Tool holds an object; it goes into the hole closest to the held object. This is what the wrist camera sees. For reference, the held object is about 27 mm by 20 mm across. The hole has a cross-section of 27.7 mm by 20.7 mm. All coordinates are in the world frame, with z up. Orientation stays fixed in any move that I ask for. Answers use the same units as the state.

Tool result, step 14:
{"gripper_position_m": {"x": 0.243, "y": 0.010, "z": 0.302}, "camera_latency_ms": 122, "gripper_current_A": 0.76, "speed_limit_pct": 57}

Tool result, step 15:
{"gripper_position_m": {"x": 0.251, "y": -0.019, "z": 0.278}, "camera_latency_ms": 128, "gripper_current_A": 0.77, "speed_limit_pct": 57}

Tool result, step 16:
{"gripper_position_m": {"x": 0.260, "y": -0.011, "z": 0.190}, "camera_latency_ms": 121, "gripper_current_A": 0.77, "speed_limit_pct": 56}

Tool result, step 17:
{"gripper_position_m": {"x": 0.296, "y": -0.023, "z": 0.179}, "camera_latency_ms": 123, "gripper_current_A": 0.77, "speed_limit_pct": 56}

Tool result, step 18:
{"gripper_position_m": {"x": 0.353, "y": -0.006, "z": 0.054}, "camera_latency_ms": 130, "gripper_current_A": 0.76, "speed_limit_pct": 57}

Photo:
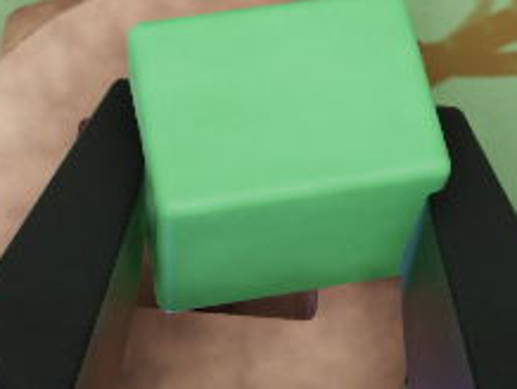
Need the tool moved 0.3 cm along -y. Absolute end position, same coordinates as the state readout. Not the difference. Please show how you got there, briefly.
Now at {"x": 0.353, "y": -0.006, "z": 0.054}
Move by {"x": 0.000, "y": -0.003, "z": 0.000}
x: 0.353 + 0.000 = 0.353
y: -0.006 - 0.003 = -0.009
z: 0.054 + 0.000 = 0.054
So: {"x": 0.353, "y": -0.009, "z": 0.054}
